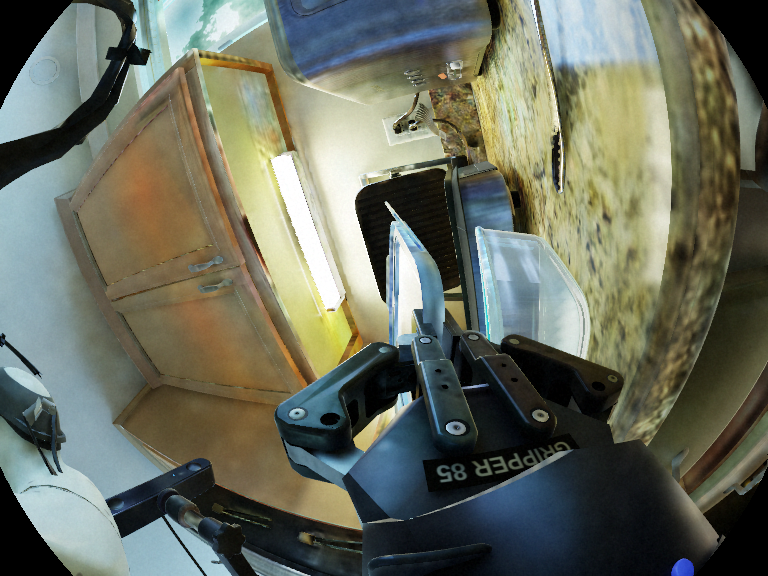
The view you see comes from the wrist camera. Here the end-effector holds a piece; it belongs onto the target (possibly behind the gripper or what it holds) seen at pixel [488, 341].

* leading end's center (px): (412, 332)
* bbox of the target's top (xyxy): [473, 218, 490, 474]
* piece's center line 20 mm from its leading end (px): (389, 334)
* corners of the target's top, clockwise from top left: (473, 218), (488, 313), (487, 351), (490, 474)
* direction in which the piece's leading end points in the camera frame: [1.00, -0.03, 0.07]
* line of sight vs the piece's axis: 81°
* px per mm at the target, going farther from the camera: 0.0
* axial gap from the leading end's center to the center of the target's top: 63.6 mm
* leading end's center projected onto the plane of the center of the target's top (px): (486, 326)
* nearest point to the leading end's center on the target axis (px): (414, 347)

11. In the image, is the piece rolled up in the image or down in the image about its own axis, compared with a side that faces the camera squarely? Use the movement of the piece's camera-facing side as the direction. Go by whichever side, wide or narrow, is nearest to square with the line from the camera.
down

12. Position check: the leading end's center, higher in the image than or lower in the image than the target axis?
higher

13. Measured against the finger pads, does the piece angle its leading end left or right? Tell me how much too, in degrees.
right, 88°

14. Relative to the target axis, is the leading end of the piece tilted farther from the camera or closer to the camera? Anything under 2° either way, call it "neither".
farther

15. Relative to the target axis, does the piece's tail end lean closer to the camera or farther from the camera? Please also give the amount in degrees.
closer, 23°
